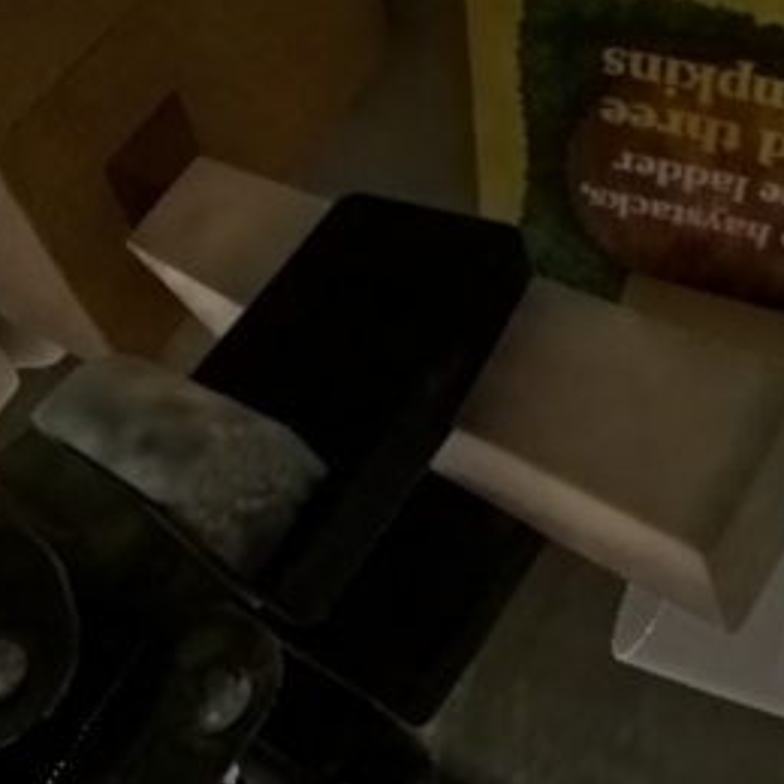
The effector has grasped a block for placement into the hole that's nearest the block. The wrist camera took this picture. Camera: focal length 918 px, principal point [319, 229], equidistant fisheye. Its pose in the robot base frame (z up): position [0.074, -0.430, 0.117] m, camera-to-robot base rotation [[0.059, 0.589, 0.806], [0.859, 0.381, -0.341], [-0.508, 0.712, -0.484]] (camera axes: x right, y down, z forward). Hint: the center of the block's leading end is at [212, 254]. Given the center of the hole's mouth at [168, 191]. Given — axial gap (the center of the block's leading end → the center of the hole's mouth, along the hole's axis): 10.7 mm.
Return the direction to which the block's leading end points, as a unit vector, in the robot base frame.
[0.38, -0.90, -0.20]
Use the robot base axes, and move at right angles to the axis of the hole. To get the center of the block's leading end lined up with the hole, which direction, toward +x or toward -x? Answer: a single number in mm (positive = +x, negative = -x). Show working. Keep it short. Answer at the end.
Move toward the bottom of the picture ≈ -5.8 mm, along [0.50, 0.07, 0.87]
Move away from the viewer ≈ 0.4 mm, along [0.86, 0.12, -0.50]
x: -5.8 × 0.5 + 0.4 × 0.86 = -2.6 mm
Final answer: -2.6
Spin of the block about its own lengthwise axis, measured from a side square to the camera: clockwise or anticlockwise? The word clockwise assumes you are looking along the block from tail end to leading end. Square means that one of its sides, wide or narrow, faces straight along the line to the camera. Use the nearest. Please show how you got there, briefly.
Across its leading end, its midline runs from [177, 297] to [247, 212]
Square to the camera, that would run from [188, 304] to [237, 204]
So it's rolled about 17° clockwise
Final answer: clockwise
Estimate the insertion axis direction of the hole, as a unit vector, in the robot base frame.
[0.14, -0.99, 0.00]
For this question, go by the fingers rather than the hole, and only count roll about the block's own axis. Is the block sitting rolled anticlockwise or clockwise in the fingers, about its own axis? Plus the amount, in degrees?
6° anticlockwise
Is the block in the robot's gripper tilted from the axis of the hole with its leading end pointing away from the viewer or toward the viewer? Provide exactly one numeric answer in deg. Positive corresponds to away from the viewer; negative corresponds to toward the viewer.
19
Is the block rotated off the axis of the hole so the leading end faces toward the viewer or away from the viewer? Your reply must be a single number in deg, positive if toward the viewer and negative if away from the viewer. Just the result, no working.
-19
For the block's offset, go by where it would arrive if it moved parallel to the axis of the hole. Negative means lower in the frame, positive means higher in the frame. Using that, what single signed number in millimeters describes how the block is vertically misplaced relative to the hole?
-5.8 mm
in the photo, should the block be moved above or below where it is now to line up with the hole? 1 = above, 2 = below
1
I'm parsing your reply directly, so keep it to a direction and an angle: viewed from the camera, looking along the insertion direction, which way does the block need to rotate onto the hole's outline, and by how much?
clockwise 8°
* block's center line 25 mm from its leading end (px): [340, 317]
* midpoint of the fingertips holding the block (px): [486, 327]
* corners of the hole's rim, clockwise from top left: [175, 86], [223, 211], [163, 288], [101, 168]
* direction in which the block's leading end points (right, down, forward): [-0.65, -0.26, 0.71]
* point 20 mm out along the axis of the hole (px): [288, 235]
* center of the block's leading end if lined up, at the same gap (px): [230, 213]
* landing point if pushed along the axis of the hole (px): [152, 230]
